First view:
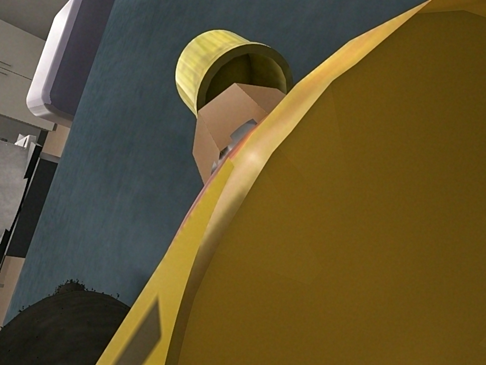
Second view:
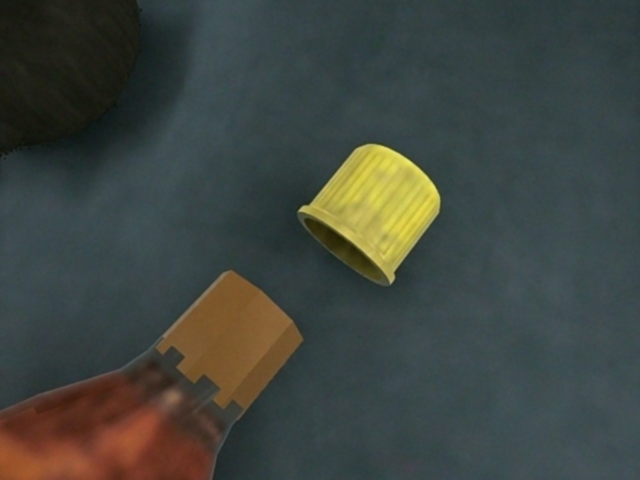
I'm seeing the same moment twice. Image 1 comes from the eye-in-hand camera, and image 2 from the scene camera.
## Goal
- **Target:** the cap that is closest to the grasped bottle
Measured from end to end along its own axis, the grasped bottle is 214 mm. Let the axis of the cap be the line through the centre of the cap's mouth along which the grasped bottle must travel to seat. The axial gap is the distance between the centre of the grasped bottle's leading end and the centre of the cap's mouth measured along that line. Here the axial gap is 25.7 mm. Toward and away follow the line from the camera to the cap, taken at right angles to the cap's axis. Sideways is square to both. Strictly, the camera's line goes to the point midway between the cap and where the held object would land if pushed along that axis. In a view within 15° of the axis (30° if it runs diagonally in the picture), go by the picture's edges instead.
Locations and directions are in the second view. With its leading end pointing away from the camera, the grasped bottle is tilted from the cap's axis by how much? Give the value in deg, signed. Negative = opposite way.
12

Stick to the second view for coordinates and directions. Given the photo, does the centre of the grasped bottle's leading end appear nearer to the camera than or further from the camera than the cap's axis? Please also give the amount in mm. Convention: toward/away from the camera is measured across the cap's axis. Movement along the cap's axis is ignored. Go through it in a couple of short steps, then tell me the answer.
The second view: leading end at x=262, y=305, cap at x=342, y=249
The first view: leading end at x=245, y=137, cap at x=247, y=99
Let g be the gap along the axis, d the offset away from the second view's camera, and s the offset to the right in the second view
s ≈ -7.3 mm
In the second view it looks 23.3 mm out along the axis: 0.98 g + 0.18 d + 0.01 s = 23.3
In the first view it looks 5.2 mm out along the axis: 0.56 g + 0.83 d + 0.02 s = 5.2
Solving: g = 25.9 mm, d = -11.0 mm
=> Nearer, 11.0 mm

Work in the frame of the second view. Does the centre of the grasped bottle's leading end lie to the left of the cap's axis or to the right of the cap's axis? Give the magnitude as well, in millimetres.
Left, 7.3 mm

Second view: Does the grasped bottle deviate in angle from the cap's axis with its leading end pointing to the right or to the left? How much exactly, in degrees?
Right, 2°
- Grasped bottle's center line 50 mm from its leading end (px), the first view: x=354, y=280
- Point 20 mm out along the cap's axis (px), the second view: x=297, y=305
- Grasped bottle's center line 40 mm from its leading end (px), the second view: x=139, y=443
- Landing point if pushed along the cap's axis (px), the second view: x=325, y=227
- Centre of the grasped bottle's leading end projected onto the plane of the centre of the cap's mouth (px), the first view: x=207, y=99
